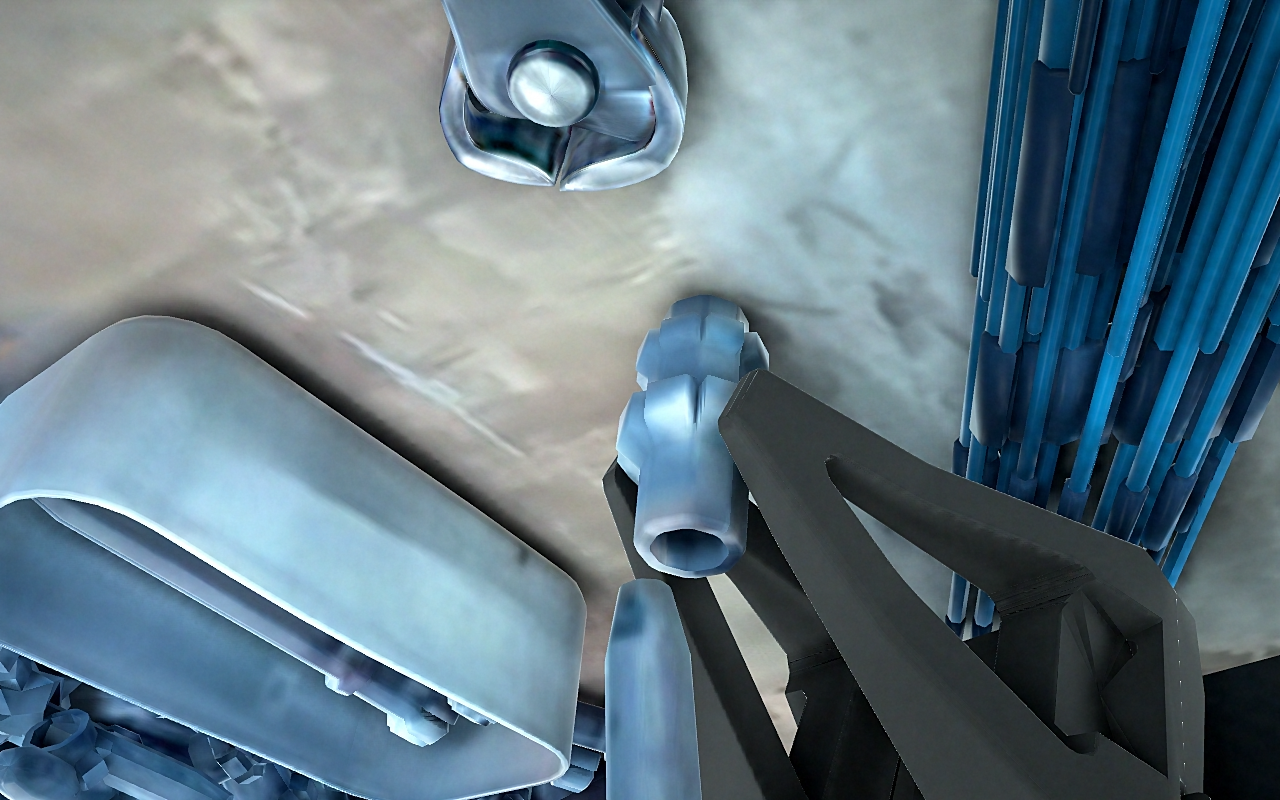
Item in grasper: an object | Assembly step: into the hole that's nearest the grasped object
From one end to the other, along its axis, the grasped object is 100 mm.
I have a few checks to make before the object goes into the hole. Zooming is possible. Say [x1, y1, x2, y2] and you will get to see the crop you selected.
[480, 260, 1020, 800]
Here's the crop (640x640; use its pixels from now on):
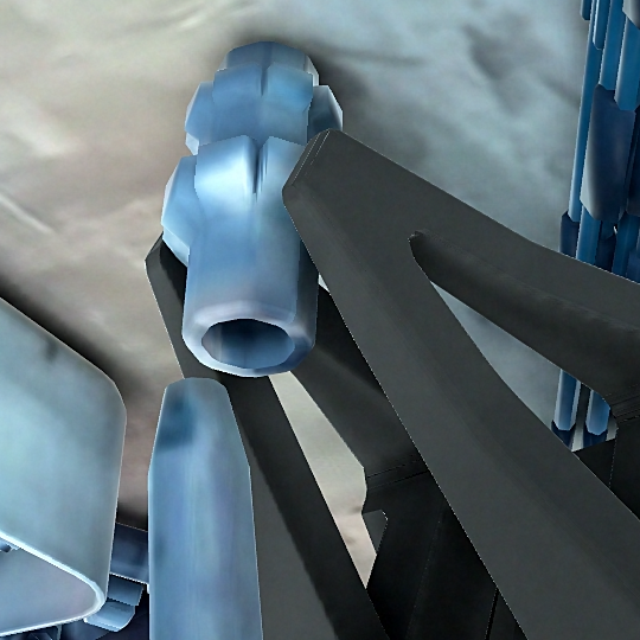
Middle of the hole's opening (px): (248, 344)
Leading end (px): (195, 393)
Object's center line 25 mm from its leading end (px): (206, 629)
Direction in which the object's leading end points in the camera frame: [-0.04, -0.77, 0.64]
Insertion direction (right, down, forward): [0.08, -0.76, 0.64]
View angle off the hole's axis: 58°
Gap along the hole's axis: 9.4 mm
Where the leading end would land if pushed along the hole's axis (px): (201, 318)
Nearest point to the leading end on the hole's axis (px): (243, 418)
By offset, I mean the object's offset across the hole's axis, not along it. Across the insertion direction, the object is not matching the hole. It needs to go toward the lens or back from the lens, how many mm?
Back from the lens, 4.4 mm.
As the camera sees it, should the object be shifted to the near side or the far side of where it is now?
the far side
